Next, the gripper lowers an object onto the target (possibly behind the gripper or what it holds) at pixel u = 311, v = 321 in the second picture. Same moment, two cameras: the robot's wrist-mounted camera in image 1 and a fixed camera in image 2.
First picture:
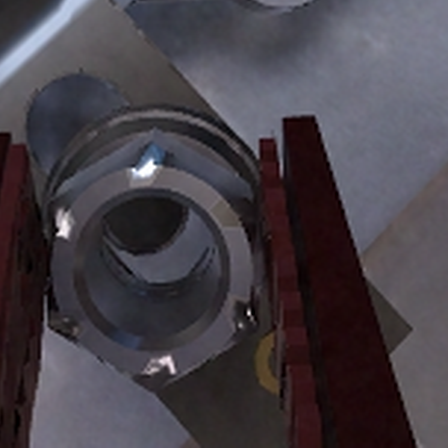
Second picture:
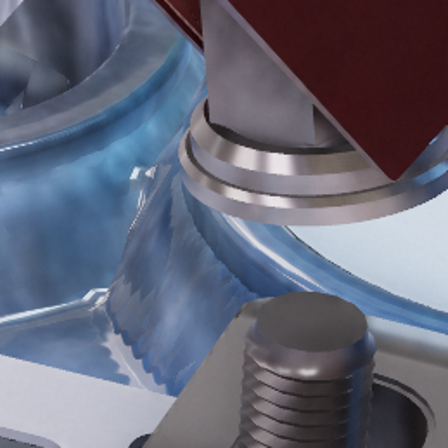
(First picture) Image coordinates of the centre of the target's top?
(143, 207)

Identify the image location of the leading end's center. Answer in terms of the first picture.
(158, 223)

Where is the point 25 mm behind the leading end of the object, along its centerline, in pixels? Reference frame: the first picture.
(151, 268)

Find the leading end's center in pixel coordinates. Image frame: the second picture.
(324, 159)

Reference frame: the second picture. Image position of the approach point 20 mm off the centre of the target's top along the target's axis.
(322, 169)

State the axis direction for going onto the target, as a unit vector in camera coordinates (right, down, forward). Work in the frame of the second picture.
[-0.01, 0.86, 0.51]

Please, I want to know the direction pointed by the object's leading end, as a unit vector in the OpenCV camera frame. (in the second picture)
[0.11, 0.90, 0.42]

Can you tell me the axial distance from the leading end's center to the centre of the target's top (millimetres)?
21.2 mm

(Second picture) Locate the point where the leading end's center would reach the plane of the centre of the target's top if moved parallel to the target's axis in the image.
(313, 321)

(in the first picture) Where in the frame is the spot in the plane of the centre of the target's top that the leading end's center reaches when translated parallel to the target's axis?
(144, 207)

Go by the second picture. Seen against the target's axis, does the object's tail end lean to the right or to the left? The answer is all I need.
Left

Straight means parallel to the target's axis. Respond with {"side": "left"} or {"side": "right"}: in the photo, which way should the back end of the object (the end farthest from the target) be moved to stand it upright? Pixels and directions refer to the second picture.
{"side": "right"}

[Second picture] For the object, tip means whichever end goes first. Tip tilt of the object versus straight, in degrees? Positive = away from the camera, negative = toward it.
-4°
